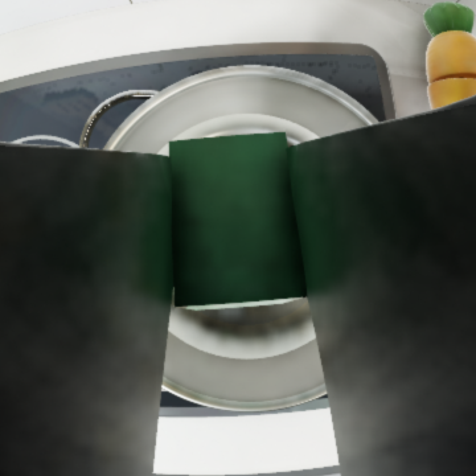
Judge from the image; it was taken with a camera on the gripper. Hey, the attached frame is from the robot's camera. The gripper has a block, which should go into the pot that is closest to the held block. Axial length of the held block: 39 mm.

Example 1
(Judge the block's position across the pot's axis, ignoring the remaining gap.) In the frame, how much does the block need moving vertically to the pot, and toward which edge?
1.4 mm, toward the top edge

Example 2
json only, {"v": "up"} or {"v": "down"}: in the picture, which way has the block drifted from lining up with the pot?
{"v": "down"}

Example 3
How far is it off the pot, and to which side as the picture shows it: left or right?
7.1 mm to the left

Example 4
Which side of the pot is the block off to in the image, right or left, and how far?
Left, 7.1 mm

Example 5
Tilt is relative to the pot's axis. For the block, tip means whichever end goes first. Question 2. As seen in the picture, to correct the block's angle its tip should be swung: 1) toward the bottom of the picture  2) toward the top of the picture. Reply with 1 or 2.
2
